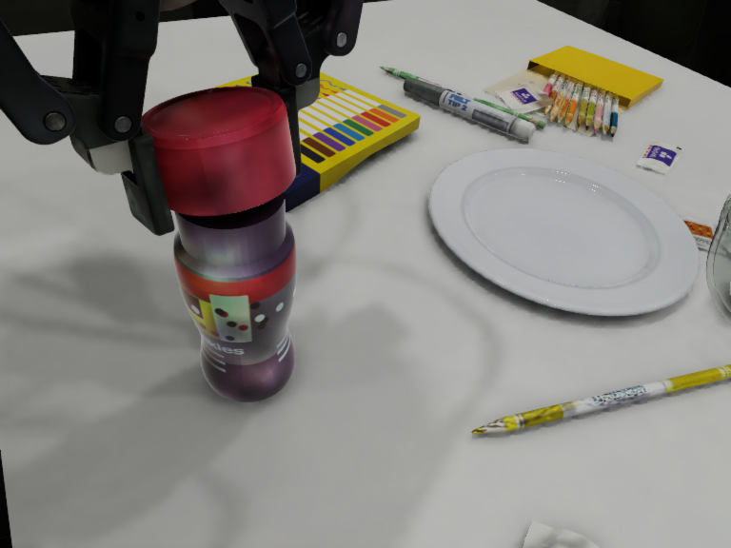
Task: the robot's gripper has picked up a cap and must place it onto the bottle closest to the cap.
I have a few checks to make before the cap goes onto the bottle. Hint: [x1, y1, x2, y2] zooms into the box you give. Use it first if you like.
[110, 60, 350, 300]
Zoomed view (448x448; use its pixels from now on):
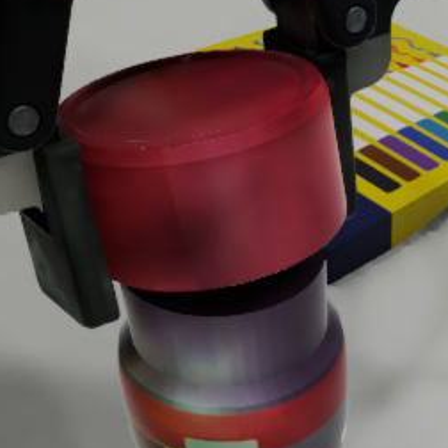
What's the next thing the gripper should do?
Swing the cap's upper end 7.2° right and 8.0° to the near side, pivoting on its lower end. Move the cap 1 mm to the near side. Then slide it straight on.
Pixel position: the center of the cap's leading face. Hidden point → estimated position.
(221, 225)
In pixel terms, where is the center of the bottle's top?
(223, 250)
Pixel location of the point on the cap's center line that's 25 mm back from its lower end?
(191, 103)
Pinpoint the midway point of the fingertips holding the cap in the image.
(210, 257)
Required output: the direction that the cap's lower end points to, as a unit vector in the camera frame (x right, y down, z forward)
[0.07, 0.79, 0.60]
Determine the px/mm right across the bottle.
5.0
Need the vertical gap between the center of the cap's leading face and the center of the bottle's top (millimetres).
6 mm
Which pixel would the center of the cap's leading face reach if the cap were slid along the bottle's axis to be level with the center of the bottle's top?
(224, 248)
